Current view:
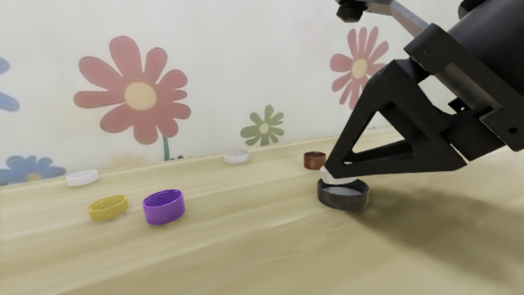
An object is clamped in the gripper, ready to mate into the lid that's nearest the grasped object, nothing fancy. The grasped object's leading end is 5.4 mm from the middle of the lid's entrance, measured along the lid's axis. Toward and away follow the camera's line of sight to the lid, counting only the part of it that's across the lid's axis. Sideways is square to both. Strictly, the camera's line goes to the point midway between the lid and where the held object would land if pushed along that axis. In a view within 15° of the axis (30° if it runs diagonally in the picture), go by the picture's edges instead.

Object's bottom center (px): (339, 178)
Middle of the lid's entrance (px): (341, 184)
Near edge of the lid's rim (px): (341, 195)
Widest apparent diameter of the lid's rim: 49 px
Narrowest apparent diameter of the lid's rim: 19 px
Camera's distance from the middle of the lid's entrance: 19.6 cm
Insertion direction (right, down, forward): [0.06, 0.97, 0.25]
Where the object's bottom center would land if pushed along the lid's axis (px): (339, 184)
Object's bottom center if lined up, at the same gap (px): (342, 178)
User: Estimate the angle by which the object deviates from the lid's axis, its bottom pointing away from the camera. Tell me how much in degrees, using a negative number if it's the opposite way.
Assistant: -2.1
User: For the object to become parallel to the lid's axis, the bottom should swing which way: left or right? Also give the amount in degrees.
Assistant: 11.1° left
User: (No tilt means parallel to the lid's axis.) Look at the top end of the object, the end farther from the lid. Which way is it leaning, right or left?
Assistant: Left
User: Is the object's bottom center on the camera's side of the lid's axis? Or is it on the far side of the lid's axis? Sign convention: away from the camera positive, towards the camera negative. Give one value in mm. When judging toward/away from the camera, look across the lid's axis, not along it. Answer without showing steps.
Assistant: 0.4
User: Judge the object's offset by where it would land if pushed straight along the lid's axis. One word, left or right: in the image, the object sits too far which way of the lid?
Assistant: left
